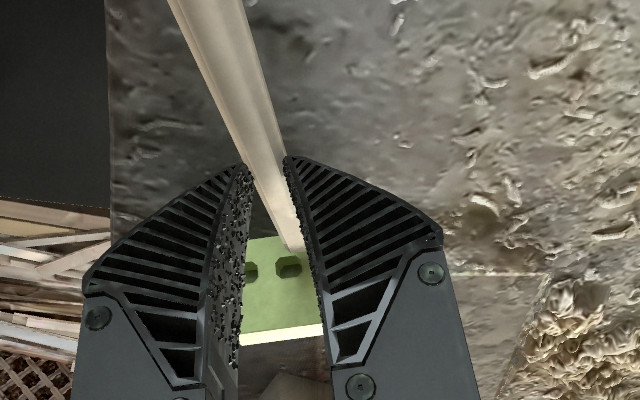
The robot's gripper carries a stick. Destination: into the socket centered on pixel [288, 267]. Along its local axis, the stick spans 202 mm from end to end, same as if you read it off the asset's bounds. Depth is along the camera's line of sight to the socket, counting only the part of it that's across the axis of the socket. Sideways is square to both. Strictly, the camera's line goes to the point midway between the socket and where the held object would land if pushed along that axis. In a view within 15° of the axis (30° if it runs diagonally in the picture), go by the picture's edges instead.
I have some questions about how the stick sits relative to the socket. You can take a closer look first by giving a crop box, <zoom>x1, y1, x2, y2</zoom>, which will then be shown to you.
<zoom>230, 210, 330, 310</zoom>
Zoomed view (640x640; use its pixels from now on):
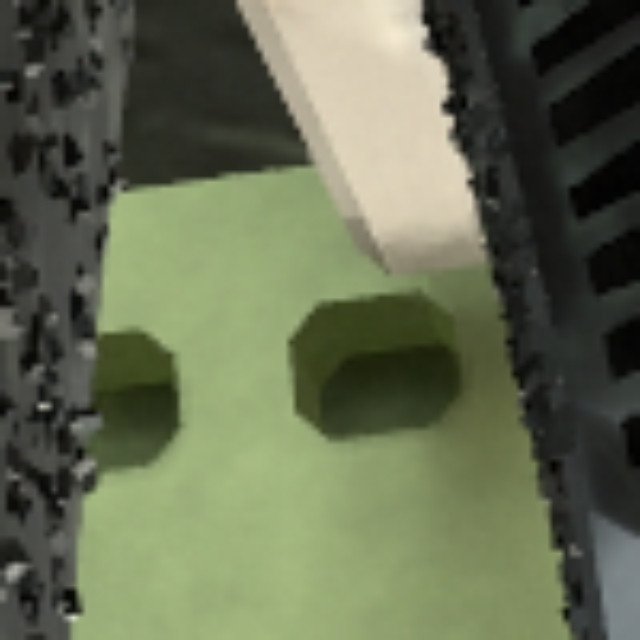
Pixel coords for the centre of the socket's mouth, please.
(375, 364)
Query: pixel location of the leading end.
(432, 205)
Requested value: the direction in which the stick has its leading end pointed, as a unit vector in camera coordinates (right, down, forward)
[0.05, 0.28, 0.96]
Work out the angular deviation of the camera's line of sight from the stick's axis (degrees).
13 degrees
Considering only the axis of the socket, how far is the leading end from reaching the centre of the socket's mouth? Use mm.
13 mm
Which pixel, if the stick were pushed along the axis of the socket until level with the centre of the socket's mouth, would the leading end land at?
(454, 260)
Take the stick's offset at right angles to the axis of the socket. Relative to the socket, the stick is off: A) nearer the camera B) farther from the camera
B
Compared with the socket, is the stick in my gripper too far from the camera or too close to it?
It's too far from the camera.
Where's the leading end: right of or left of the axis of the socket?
right
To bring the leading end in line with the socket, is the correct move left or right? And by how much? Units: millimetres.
left, 8 mm
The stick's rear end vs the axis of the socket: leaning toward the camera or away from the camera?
toward
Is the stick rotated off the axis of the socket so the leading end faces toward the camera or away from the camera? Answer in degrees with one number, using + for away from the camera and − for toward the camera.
5
